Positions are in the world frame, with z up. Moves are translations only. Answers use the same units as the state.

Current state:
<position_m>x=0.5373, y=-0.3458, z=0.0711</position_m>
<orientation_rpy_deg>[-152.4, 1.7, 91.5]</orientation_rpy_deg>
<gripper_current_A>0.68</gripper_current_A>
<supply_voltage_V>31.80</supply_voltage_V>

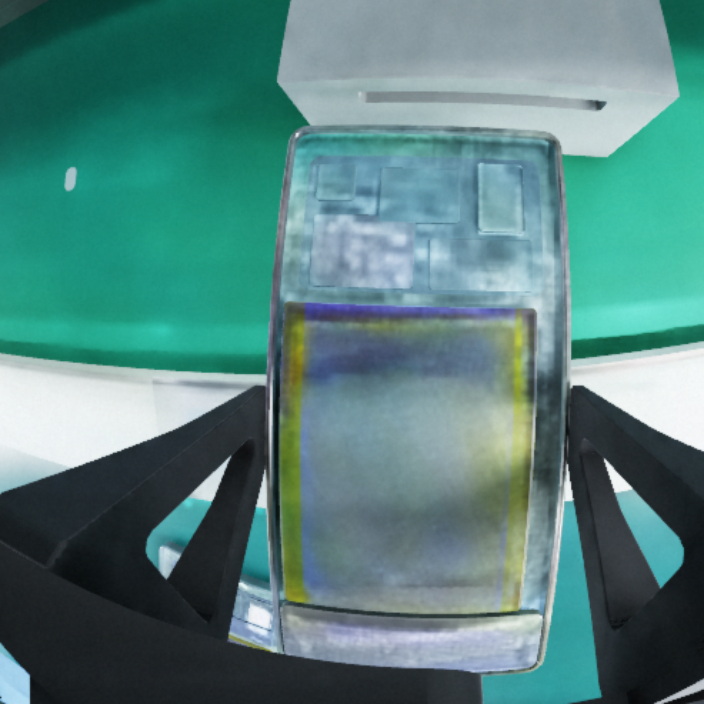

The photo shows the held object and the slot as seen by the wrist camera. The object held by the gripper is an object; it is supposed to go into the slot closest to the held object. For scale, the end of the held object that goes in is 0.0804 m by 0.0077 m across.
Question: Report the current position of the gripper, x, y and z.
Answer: x=0.5373, y=-0.3458, z=0.0711
